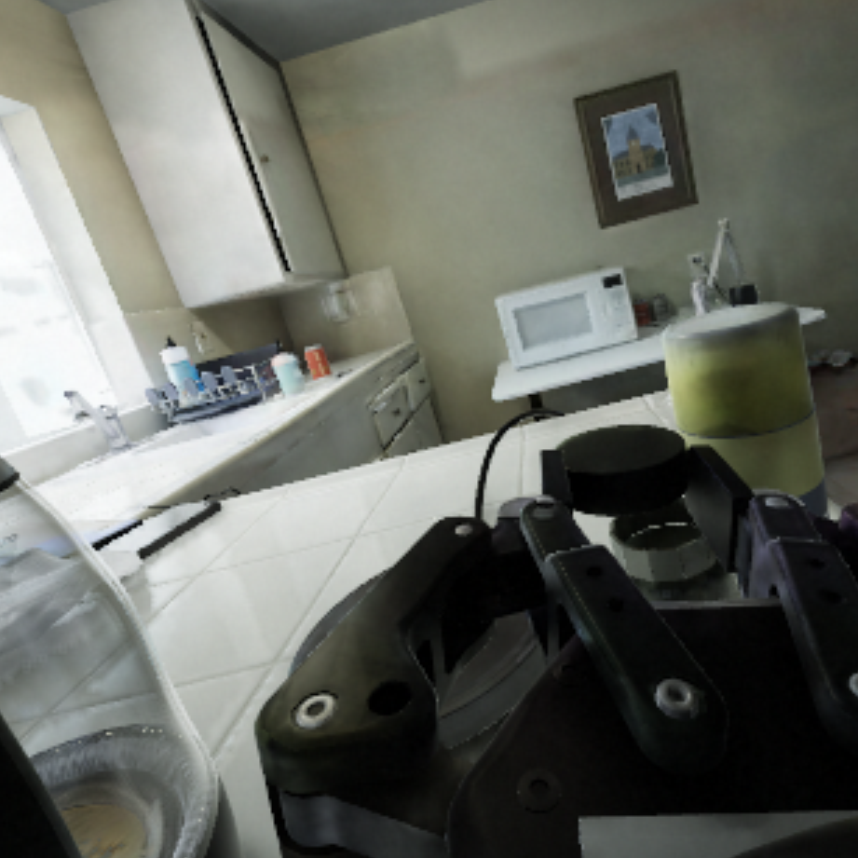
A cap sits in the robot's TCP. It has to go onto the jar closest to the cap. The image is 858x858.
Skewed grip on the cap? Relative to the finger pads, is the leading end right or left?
right
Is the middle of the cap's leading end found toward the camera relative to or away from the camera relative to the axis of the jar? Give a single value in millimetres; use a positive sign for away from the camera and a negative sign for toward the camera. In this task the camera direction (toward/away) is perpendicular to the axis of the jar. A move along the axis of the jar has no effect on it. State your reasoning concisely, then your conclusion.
Leading end at [621, 485], jar at [662, 521]
Gap along the axis ≈ 20.1 mm
Pushed straight on, it lands at [633, 538]
Its miss has a component of 11.8 px toward the camera
Scale that way ≈ 1.49 px/mm
Offset = 11.8 / 1.49 = 7.9 mm
So: -7.9
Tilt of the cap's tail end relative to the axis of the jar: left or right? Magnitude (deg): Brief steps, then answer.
Leading end at [621, 485]
10 mm back along its center line: [617, 458]
If it were straight, that would be at [615, 458]
The difference has a component of 2.6 px right
At about 3.03 px/mm, that's 2.6 / 3.03 = 0.9 mm
Its tail end leans asin(0.9 / 10) = 5° that way, so its leading end points left
So: right, 5 degrees
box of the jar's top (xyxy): [609, 495, 717, 551]
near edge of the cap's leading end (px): [626, 518]
